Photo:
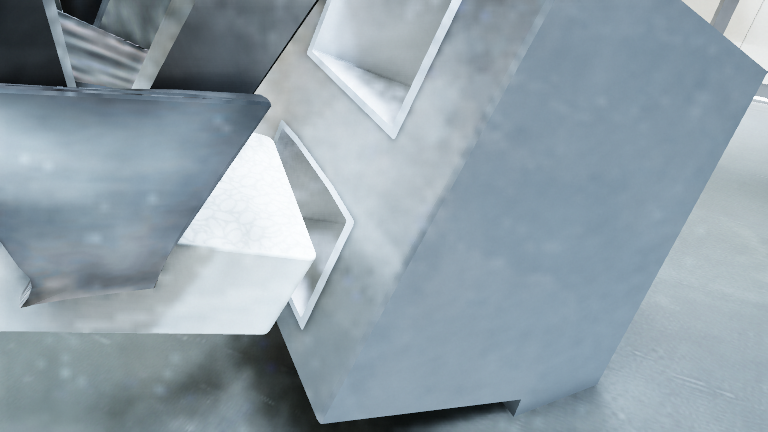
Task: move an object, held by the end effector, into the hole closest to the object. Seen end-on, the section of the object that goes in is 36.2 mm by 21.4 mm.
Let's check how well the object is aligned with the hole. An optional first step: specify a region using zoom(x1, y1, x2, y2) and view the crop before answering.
zoom(100, 70, 460, 430)
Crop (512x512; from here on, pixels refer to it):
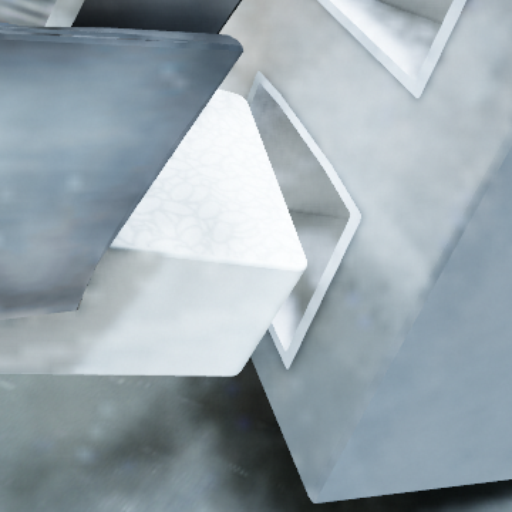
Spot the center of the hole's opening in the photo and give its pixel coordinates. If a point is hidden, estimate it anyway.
(272, 204)
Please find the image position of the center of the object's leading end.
(245, 227)
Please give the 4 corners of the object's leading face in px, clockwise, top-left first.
(246, 95), (314, 269), (244, 377), (195, 197)
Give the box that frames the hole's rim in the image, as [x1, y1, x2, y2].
[214, 78, 353, 352]
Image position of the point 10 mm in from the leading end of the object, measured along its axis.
(176, 217)
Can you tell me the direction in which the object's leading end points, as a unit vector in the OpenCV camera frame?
[0.79, 0.15, 0.60]
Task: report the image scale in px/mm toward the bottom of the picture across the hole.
6.8
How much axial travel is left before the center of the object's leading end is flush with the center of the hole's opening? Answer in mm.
4.5 mm
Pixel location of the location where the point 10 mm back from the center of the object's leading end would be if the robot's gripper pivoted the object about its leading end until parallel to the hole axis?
(176, 218)
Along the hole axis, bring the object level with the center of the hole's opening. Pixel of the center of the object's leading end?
(274, 231)
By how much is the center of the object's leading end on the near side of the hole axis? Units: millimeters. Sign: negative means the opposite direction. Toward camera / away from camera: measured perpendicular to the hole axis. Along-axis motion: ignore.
1.8
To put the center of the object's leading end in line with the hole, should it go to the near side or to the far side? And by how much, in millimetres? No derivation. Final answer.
far side, 1.8 mm
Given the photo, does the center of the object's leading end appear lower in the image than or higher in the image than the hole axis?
lower
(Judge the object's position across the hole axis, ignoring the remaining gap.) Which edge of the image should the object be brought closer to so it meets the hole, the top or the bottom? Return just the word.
top
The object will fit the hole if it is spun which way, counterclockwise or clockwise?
counterclockwise
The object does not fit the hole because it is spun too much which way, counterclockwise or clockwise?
clockwise
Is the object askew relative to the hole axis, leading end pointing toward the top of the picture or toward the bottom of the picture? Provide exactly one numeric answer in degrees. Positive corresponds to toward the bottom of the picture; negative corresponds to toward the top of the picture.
1
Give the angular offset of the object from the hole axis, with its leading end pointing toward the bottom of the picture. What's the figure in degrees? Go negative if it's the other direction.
1
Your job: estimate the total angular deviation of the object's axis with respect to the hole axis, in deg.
1°
